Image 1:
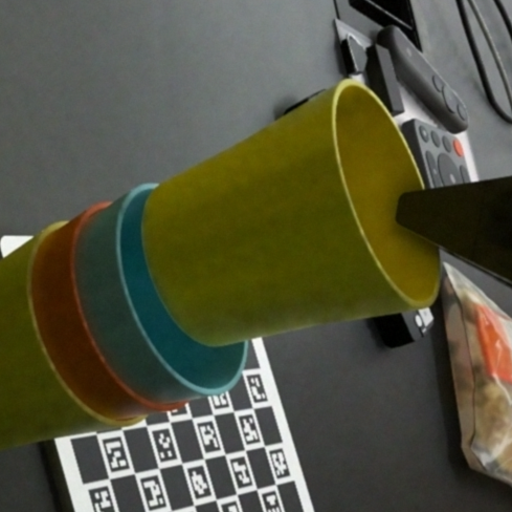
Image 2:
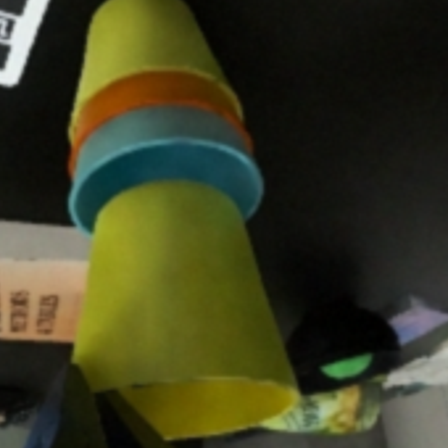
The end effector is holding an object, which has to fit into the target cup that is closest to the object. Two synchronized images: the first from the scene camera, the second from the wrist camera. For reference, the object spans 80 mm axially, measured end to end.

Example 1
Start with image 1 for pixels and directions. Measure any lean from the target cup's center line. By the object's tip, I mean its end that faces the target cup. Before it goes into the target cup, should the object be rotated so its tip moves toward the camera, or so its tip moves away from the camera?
It should be rotated so its tip moves away from the camera.
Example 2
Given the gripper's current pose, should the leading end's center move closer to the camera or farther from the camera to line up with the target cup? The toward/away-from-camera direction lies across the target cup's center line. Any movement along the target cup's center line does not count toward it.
farther
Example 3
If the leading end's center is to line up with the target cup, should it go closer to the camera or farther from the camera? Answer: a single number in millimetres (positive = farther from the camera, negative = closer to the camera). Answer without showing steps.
+2.0
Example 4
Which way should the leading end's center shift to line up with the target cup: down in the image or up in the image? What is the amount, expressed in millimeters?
6.8 mm down
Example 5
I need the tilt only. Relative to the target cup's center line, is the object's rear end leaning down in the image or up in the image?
down
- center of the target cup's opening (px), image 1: [185, 287]
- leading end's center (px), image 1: [182, 267]
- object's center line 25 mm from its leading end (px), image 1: [244, 245]
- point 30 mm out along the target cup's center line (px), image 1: [256, 259]
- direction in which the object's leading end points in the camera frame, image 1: [-0.85, 0.29, 0.44]
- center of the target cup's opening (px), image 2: [167, 205]
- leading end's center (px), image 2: [168, 221]
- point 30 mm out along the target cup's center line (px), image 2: [175, 271]
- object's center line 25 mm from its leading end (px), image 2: [172, 274]
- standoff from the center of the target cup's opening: 3.2 mm
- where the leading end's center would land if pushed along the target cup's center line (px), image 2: [167, 215]
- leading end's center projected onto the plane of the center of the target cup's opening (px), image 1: [175, 270]
